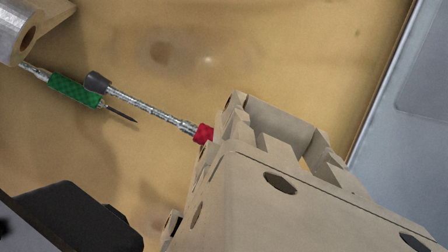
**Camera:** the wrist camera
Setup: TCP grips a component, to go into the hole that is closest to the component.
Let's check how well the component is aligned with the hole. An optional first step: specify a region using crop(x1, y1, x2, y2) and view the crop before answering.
crop(0, 0, 220, 220)
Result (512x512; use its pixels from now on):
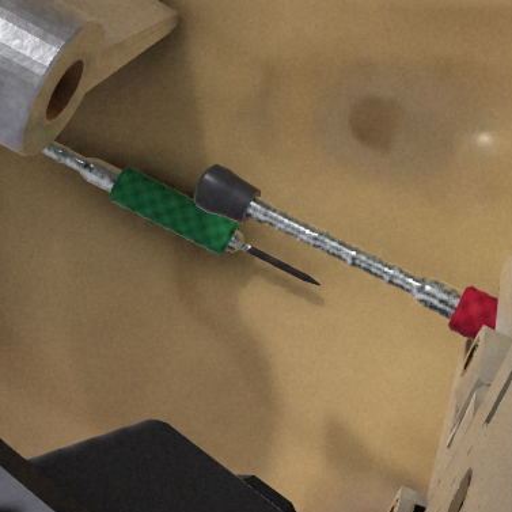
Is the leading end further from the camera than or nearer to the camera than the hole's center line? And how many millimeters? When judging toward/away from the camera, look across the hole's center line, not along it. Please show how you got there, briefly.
Leading end at (204, 183), hole at (65, 90)
Gap along the axis ≈ 27.3 mm
Pushed straight in, it lands at (65, 111)
Its miss has a component of 10.5 px further from the camera
Scale that way ≈ 1.48 px/mm
Offset = 10.5 / 1.48 = 7.1 mm
Answer: 7.1 mm further
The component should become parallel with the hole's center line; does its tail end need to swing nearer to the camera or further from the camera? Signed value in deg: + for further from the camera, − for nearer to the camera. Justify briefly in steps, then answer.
If it were straight, the component would be seen about 85° from end-on
It's seen about 74° from end-on
Its tail end leans 85 - 74 = 11° nearer to the camera, so its leading end points further from the camera
Answer: 11
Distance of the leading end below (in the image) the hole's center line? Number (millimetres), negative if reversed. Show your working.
Leading end at (204, 183), hole at (65, 90)
Gap along the axis ≈ 27.3 mm
Pushed straight in, it lands at (65, 111)
Its miss has a component of 17.9 px toward the bottom of the picture
Scale that way ≈ 5.52 px/mm
Offset = 17.9 / 5.52 = 3.2 mm
Answer: 3.2
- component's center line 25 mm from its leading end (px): (322, 240)
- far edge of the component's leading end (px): (210, 186)
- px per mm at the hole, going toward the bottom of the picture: 5.6
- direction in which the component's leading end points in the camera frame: [-0.90, -0.44, -0.06]
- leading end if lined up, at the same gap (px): (208, 166)
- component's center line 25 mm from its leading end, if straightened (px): (321, 245)
